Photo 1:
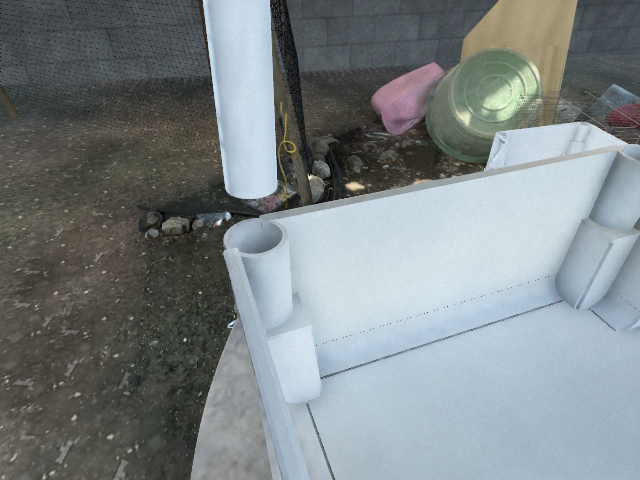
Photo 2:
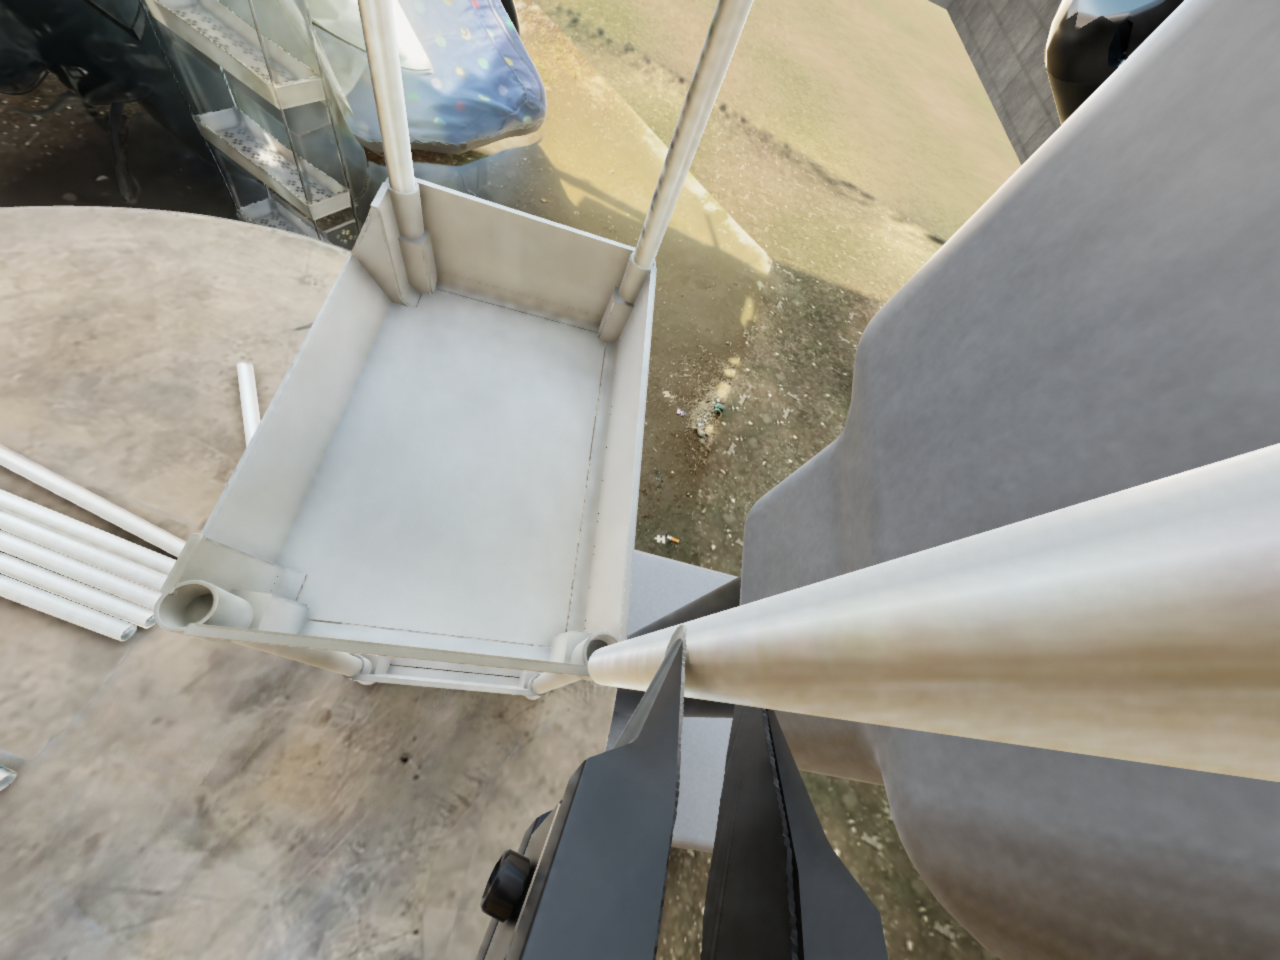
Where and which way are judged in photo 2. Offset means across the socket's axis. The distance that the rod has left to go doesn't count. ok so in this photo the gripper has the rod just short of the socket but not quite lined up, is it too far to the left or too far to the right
too far to the left
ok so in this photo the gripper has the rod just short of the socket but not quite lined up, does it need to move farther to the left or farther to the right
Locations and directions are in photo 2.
farther to the right
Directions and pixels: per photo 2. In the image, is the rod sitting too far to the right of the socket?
No
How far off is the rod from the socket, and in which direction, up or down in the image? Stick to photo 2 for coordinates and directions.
6 mm down
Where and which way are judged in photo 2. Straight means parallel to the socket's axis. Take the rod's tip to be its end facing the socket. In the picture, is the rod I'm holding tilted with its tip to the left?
No
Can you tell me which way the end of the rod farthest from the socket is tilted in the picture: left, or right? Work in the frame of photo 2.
Left
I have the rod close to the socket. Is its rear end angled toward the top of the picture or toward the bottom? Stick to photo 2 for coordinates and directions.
Bottom
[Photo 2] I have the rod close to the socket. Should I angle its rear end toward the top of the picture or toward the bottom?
Top
